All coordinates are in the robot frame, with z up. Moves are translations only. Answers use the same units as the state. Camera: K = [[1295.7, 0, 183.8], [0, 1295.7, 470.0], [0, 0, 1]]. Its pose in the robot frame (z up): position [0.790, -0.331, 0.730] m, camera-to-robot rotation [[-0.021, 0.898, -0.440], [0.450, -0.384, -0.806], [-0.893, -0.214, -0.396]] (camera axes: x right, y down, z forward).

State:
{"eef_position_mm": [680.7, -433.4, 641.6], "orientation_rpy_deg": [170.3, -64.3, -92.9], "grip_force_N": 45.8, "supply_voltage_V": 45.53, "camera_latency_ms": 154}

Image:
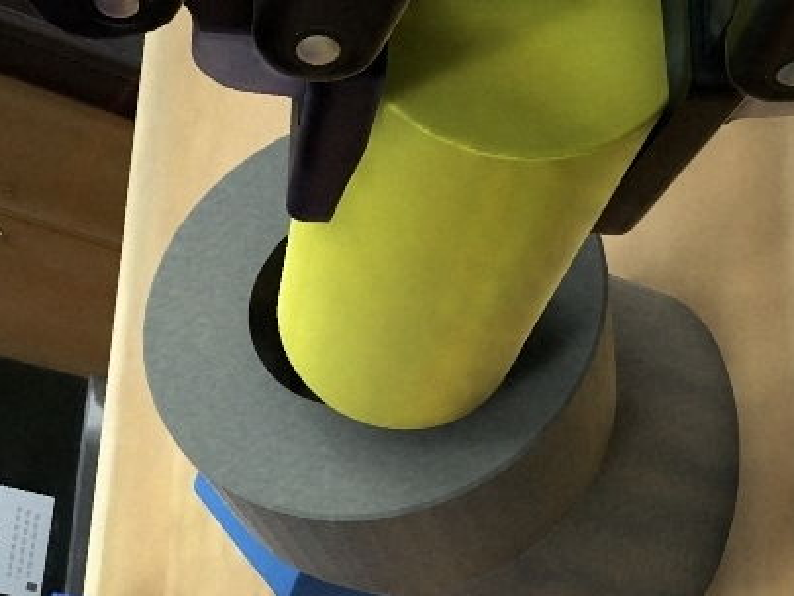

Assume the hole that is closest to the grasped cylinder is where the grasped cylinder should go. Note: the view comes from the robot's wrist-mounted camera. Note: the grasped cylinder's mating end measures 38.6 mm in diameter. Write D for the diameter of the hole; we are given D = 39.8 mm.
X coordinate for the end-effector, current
680.7
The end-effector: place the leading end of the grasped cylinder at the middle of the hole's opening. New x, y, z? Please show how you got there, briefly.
Now at [680.7, -433.4, 641.6]
Move by [-9.5, -10.0, -0.4]
x: 680.7 - 9.5 = 671.2
y: -433.4 - 10.0 = -443.4
z: 641.6 - 0.4 = 641.2
So: [671.2, -443.4, 641.2]
